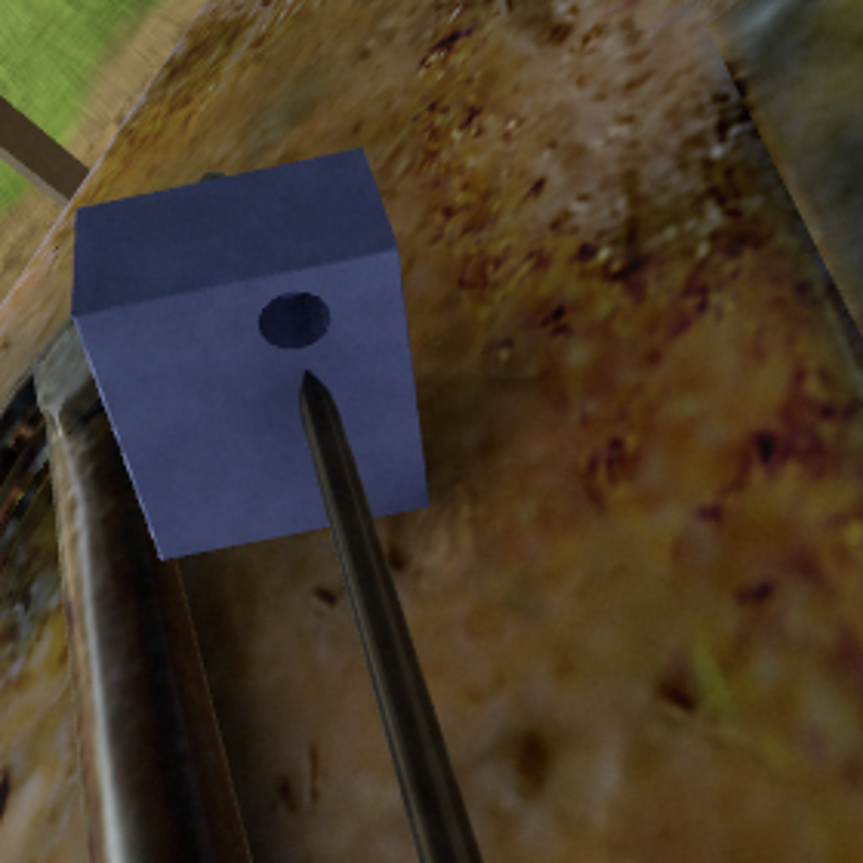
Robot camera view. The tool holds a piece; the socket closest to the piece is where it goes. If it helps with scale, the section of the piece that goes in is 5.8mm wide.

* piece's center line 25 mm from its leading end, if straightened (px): [331, 489]
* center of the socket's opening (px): [294, 321]
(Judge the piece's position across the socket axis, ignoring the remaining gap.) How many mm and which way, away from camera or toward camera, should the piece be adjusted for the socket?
3.0 mm toward the camera.
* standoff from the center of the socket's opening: 9.2 mm
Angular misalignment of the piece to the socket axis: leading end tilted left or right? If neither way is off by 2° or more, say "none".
left
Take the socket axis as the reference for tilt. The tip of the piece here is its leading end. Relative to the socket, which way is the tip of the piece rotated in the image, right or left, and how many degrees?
Left, 2 degrees
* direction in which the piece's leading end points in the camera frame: [-0.12, -0.54, 0.83]
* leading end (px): [307, 372]
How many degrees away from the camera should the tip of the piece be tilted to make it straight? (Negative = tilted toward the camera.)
-6°
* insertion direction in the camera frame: [-0.10, -0.63, 0.77]
